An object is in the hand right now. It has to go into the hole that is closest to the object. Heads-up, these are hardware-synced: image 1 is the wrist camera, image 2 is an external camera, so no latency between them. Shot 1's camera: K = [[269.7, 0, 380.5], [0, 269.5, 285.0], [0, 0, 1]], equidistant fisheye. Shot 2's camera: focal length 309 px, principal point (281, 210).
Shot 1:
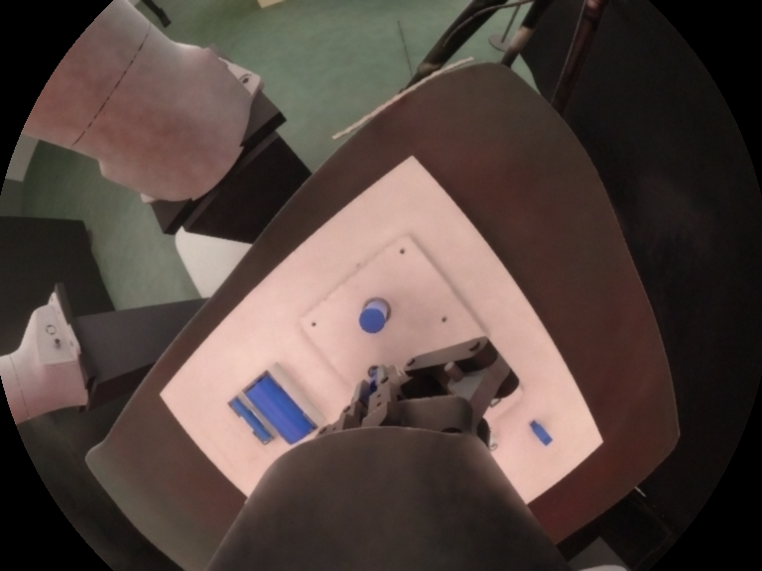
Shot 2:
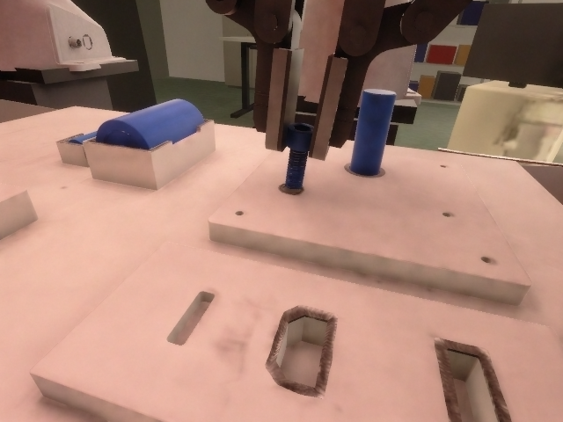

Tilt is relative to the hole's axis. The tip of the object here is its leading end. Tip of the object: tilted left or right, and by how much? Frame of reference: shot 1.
Left by 6°
